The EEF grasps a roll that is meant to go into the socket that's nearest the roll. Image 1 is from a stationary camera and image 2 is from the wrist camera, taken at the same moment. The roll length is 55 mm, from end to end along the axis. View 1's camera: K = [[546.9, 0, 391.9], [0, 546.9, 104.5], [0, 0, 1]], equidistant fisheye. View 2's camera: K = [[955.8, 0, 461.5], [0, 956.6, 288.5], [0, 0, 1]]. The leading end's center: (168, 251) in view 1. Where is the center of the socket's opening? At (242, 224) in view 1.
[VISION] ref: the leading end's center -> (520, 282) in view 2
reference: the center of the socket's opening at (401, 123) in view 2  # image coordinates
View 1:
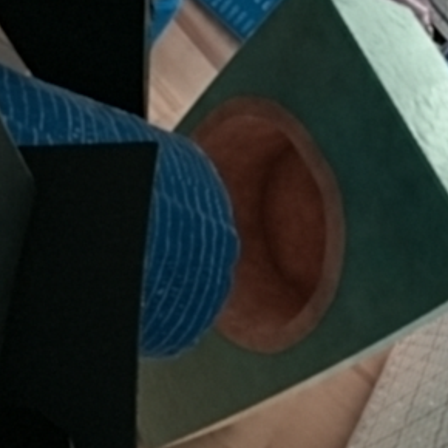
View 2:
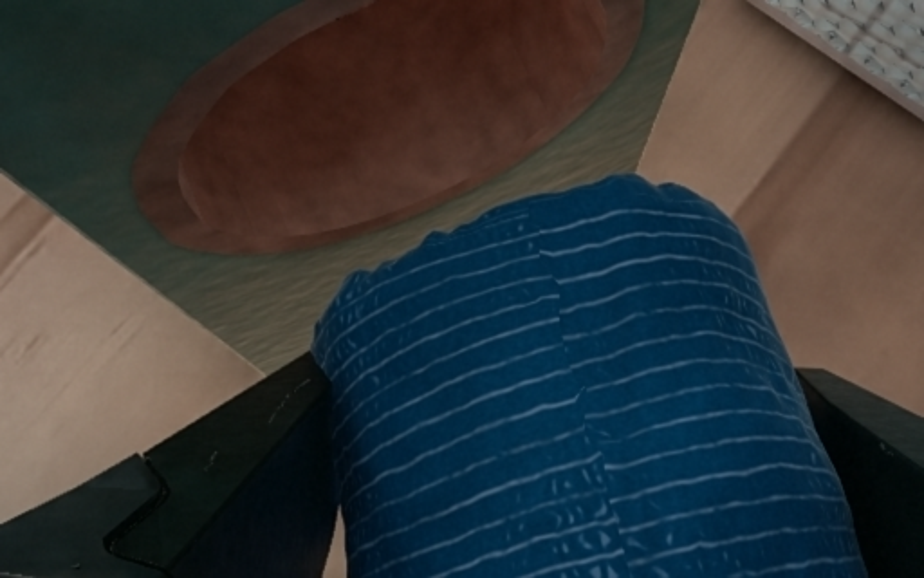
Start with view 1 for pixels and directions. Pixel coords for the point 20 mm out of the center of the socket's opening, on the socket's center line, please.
(176, 229)

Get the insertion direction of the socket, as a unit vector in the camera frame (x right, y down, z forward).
[0.55, 0.09, 0.83]

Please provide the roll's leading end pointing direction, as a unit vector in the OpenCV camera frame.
[0.52, 0.34, 0.79]

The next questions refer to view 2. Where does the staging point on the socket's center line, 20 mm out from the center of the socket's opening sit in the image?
(466, 268)

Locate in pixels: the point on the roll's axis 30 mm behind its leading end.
(587, 543)

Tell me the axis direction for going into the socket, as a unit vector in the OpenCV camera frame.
[-0.39, -0.88, 0.25]

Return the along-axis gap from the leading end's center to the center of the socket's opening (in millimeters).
24 mm

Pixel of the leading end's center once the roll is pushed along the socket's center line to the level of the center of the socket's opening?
(439, 107)

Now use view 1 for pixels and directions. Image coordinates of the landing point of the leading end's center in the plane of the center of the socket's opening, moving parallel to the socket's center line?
(250, 242)

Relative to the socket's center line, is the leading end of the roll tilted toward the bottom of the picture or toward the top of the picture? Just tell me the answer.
down

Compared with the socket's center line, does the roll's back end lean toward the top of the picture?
yes

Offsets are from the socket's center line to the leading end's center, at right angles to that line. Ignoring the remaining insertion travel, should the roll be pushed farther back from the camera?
Yes.

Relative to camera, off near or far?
Near

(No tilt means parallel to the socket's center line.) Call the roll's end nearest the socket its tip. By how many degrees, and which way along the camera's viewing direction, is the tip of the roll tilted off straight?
4° away from the camera

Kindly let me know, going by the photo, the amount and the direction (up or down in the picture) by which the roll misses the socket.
Down, 5 mm

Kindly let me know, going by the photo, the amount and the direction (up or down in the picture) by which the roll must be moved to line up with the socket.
Up, 5 mm

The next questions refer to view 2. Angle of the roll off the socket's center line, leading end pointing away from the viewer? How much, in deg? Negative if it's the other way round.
+10
